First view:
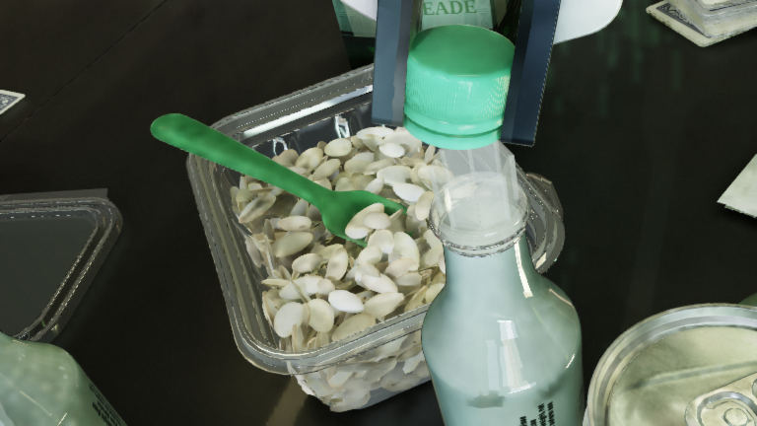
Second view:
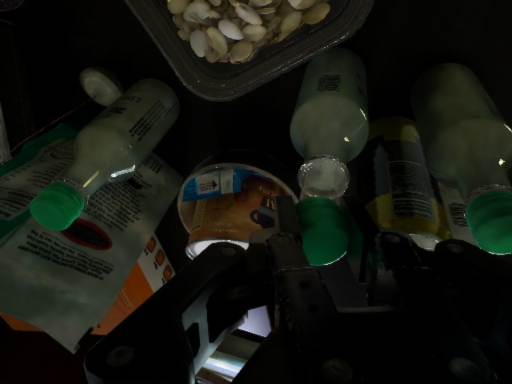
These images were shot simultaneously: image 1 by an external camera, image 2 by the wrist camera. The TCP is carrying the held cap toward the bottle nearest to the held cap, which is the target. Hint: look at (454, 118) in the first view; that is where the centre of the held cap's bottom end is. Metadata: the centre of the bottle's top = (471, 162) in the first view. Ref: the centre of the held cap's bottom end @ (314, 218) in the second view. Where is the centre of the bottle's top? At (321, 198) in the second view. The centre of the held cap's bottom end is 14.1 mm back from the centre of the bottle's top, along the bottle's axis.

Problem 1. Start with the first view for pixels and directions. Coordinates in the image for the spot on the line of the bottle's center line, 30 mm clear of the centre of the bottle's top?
(453, 56)

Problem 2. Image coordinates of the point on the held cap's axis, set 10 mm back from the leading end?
(458, 81)

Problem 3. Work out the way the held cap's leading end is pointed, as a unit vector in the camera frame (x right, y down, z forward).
[-0.02, 0.76, 0.65]

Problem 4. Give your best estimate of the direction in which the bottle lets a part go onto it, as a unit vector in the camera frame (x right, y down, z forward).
[0.21, 0.73, 0.65]

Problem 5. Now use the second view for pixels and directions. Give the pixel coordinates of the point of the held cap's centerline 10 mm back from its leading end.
(317, 232)

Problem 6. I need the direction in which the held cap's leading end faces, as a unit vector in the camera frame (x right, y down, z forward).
[-0.03, -0.56, 0.83]

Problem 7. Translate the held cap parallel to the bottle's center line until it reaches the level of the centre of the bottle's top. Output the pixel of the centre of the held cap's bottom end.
(316, 199)

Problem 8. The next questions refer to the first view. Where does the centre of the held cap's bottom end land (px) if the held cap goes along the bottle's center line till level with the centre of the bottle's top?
(462, 165)

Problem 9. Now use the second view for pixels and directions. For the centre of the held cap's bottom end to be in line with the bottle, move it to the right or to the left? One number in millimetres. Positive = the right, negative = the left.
2.0

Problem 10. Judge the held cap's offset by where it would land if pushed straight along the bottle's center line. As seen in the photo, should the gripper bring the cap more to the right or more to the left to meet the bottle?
It should bring it more to the right.

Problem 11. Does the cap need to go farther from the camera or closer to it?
Closer to the camera, by 0.9 mm.

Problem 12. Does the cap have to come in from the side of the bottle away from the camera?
Yes

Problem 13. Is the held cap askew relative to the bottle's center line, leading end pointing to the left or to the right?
left

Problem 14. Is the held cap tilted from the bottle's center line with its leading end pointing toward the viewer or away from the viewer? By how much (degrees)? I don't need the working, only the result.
away, 4°
